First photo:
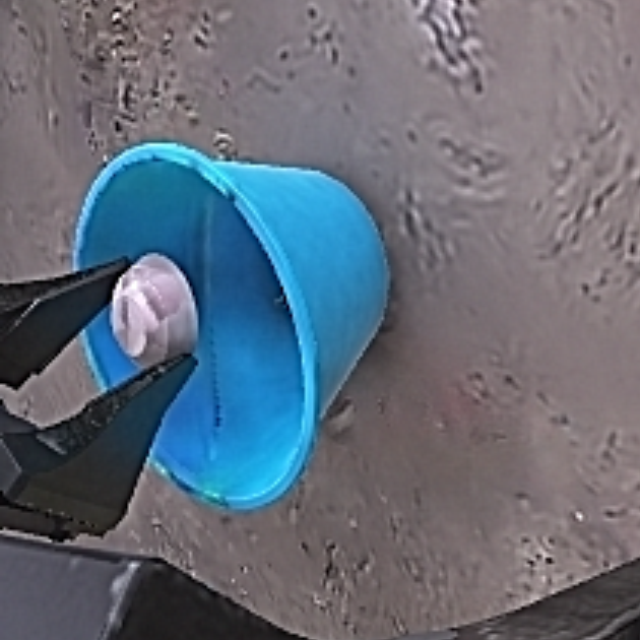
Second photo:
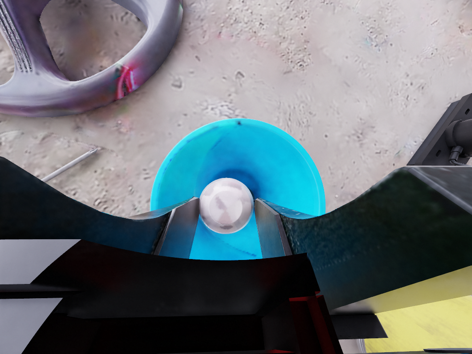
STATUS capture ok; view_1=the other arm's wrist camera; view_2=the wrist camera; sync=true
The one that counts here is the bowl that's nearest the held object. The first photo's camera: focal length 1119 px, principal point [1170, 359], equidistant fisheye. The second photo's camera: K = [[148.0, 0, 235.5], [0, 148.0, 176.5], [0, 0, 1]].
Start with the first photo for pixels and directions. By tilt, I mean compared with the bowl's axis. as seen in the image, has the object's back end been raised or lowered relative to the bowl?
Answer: it's been raised.
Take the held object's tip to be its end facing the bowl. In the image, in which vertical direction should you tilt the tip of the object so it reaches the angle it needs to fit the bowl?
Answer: Up
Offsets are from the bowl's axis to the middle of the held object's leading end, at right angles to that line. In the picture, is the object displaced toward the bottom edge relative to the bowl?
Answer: No
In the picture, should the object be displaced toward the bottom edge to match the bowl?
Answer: Yes
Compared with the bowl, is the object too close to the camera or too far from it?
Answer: Too far
